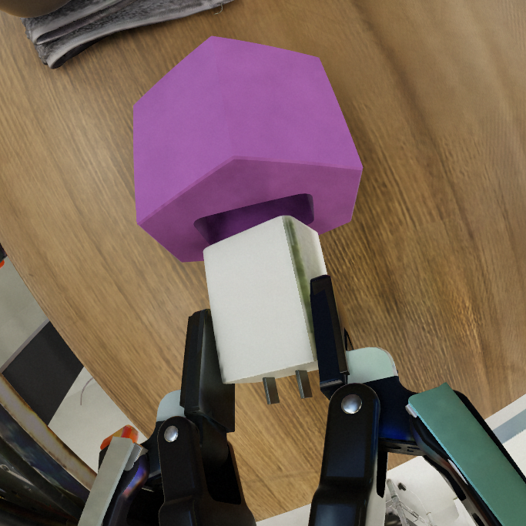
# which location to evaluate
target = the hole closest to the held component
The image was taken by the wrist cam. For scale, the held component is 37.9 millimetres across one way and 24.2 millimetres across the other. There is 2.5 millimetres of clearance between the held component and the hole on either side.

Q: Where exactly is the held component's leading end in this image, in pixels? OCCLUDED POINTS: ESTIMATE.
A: (259, 241)
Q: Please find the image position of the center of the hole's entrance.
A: (257, 221)
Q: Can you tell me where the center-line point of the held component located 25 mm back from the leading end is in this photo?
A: (271, 306)
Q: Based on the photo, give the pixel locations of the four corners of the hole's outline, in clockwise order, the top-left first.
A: (189, 220), (313, 190), (314, 223), (212, 248)
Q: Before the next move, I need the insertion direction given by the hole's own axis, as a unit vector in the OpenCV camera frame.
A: [-0.22, -0.95, 0.23]
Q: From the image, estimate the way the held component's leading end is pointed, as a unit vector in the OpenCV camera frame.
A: [-0.18, -0.92, 0.33]
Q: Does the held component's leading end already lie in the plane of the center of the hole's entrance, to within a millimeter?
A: no
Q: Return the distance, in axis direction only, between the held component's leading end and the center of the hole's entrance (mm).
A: 8
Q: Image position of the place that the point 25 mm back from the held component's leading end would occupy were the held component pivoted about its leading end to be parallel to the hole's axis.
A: (274, 307)
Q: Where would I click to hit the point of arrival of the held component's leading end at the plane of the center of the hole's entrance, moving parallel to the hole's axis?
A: (255, 222)
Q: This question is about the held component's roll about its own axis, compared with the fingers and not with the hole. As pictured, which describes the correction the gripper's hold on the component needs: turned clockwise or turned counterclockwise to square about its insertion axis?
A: It needs to be turned clockwise.
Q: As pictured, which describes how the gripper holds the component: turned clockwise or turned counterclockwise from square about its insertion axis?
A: It's held turned counterclockwise from square.
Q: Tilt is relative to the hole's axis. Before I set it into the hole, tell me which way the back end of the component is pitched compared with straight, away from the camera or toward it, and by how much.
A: Toward the camera by 6°
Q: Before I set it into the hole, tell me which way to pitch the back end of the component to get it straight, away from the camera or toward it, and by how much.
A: Away from the camera by 6°
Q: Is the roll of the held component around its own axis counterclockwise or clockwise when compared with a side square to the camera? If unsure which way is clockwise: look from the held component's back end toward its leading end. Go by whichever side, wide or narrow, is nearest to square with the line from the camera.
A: counterclockwise
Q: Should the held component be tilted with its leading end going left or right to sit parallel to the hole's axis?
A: left
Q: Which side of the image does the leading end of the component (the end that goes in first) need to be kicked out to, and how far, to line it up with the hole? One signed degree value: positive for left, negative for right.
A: 2°
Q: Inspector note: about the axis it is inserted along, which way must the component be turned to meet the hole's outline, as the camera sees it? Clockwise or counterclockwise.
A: clockwise
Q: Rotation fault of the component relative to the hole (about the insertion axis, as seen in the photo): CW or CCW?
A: CCW
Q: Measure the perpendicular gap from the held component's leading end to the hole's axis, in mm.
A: 1
